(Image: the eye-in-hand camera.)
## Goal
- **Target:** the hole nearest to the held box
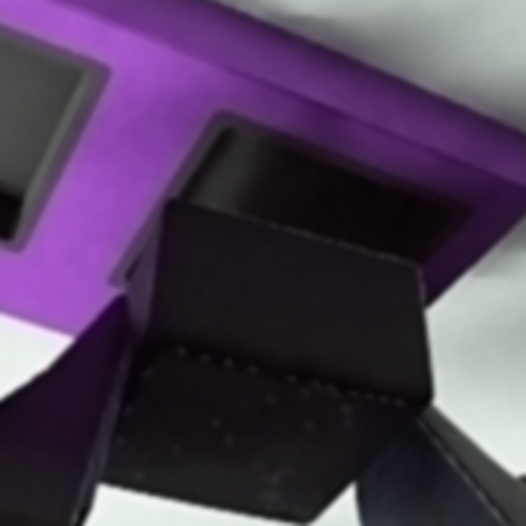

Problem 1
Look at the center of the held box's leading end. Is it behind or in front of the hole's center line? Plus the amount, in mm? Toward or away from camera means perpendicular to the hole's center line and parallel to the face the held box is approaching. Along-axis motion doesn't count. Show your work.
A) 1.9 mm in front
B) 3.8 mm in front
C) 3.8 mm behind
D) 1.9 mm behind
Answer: Leading end at (249, 311), hole at (282, 249)
Gap along the axis ≈ 17.0 mm
Pushed straight in, it lands at (252, 242)
Its miss has a component of 6.1 px toward the viewer
Scale that way ≈ 3.14 px/mm
Offset = 6.1 / 3.14 = 1.9 mm
Final answer: A

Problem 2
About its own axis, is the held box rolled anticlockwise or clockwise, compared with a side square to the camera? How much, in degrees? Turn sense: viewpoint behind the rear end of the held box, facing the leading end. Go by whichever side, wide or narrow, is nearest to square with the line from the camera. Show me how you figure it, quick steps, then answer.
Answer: Across its leading end, its midline runs from (128, 279) to (363, 340)
Square to the camera, that would run from (123, 306) to (374, 315)
So it's rolled about 19° clockwise
Final answer: Clockwise, 19°

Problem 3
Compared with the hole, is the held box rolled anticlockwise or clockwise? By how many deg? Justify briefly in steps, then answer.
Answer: Across its leading end, its midline runs from (128, 279) to (363, 340)
Matched to the hole, that would run from (132, 271) to (357, 346)
So it's rolled about 6° anticlockwise
Final answer: Anticlockwise, 6°

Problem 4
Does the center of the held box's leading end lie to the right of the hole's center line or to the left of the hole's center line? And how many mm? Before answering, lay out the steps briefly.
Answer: Leading end at (249, 311), hole at (282, 249)
Gap along the axis ≈ 17.0 mm
Pushed straight in, it lands at (252, 242)
Its miss has a component of 30.3 px to the left
Scale that way ≈ 4.95 px/mm
Offset = 30.3 / 4.95 = 6.1 mm
Final answer: Left, 6.1 mm

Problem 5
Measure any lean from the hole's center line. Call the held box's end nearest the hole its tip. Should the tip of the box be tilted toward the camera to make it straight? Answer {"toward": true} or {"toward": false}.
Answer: {"toward": true}
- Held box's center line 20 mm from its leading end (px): (245, 399)
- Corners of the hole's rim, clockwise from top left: (225, 123), (459, 212), (325, 345), (121, 280)
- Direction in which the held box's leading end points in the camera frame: [0.08, -0.64, 0.77]
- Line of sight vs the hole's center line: 51°
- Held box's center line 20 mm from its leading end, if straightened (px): (244, 402)
